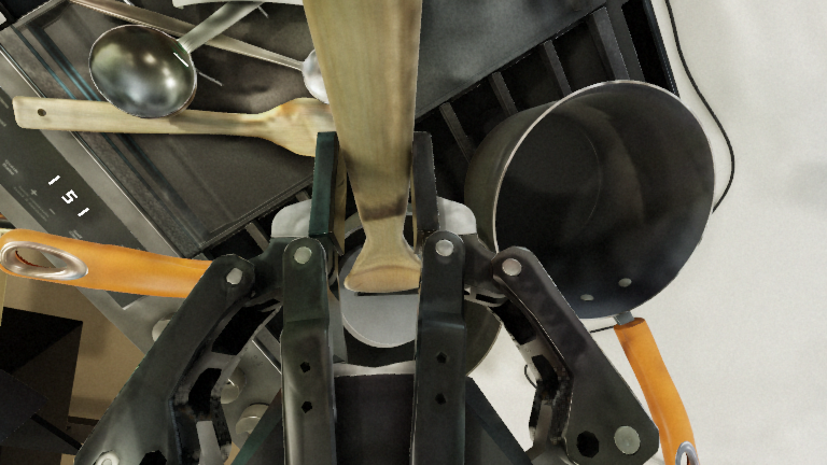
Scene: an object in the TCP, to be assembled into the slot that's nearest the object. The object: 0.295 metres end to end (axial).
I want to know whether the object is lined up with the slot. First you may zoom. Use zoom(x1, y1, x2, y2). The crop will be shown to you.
zoom(310, 140, 590, 420)
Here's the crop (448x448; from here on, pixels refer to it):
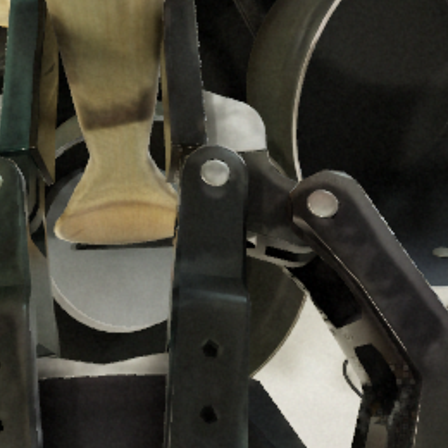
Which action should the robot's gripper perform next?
Swing the object's back end 11 degrees to the right, pivoting on its leading end. Move the object 4 mm to the right and 3 mm toward the top of the picture. Then guide it straight in.
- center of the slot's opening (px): (129, 240)
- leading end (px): (126, 239)
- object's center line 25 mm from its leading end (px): (125, 227)
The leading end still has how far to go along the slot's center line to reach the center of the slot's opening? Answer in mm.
Can't tell exactly from this far: probably 0 to 19 mm. A closer look would help.
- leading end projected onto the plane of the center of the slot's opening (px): (122, 244)
